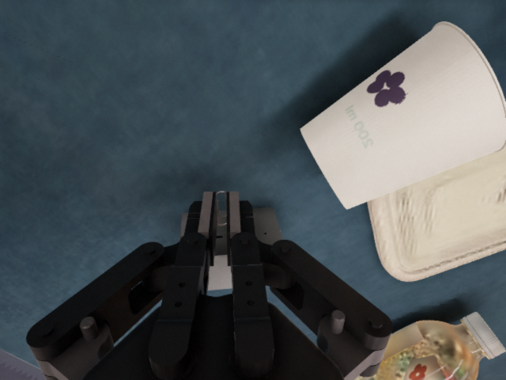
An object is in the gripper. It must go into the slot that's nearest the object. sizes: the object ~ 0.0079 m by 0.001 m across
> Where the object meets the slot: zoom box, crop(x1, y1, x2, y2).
crop(160, 160, 260, 260)
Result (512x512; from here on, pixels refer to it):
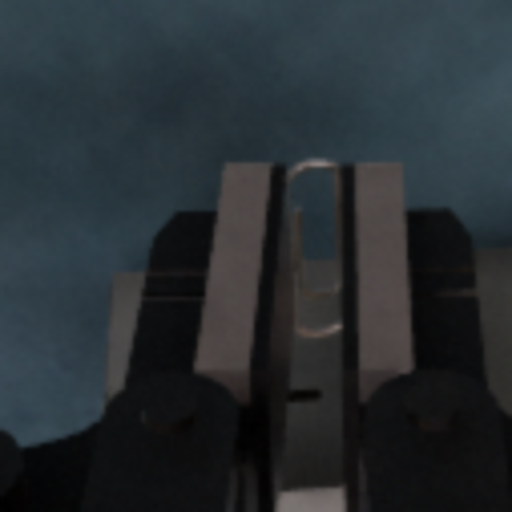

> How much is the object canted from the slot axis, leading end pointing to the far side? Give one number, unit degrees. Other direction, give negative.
11

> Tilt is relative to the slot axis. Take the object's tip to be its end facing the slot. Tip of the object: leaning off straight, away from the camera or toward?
Away

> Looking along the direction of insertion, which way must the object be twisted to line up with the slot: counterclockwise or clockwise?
clockwise

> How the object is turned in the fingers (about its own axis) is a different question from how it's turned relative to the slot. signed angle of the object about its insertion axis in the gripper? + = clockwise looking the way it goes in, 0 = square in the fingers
-16°

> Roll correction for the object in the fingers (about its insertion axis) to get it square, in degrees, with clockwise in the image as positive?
16°
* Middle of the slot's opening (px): (284, 396)
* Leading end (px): (323, 334)
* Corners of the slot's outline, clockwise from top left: (247, 394), (321, 388), (322, 399), (247, 405)
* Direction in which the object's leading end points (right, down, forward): [-0.03, 0.71, 0.71]

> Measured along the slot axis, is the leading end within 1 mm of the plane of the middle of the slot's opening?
No
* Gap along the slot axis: 10 mm
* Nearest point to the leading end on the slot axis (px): (280, 333)
